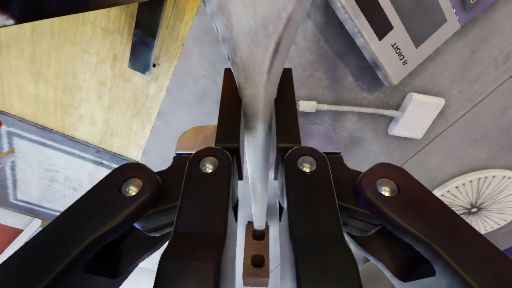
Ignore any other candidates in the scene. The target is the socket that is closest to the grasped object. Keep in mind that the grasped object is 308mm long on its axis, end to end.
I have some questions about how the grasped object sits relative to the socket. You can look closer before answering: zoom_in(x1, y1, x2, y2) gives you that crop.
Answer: zoom_in(210, 170, 310, 270)
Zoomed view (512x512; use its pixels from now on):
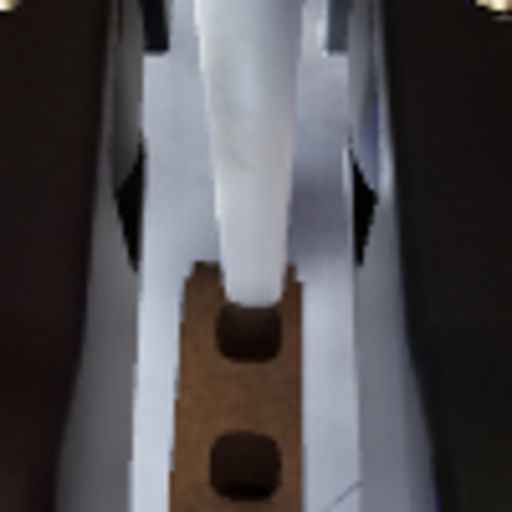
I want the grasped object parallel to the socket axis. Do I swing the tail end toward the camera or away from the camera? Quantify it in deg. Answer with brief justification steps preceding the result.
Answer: If it were straight, the grasped object would be seen about 24° from end-on
It's seen about 15° from end-on
Its tail end leans 24 - 15 = 9° toward the camera, so its leading end points away from the camera
Final answer: away, 9 degrees
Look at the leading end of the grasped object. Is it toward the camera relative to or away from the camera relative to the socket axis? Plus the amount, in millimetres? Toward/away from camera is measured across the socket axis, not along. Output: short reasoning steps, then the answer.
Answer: Leading end at (254, 282), socket at (249, 332)
Gap along the axis ≈ 10.2 mm
Pushed straight in, it lands at (253, 305)
Its miss has a component of 27.1 px away from the camera
Scale that way ≈ 5.11 px/mm
Offset = 27.1 / 5.11 = 5.3 mm
Final answer: away, 5.3 mm
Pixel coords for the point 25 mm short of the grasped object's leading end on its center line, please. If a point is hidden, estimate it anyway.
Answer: (253, 242)
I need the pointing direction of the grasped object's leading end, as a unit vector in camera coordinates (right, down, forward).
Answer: [0.02, 0.56, 0.83]
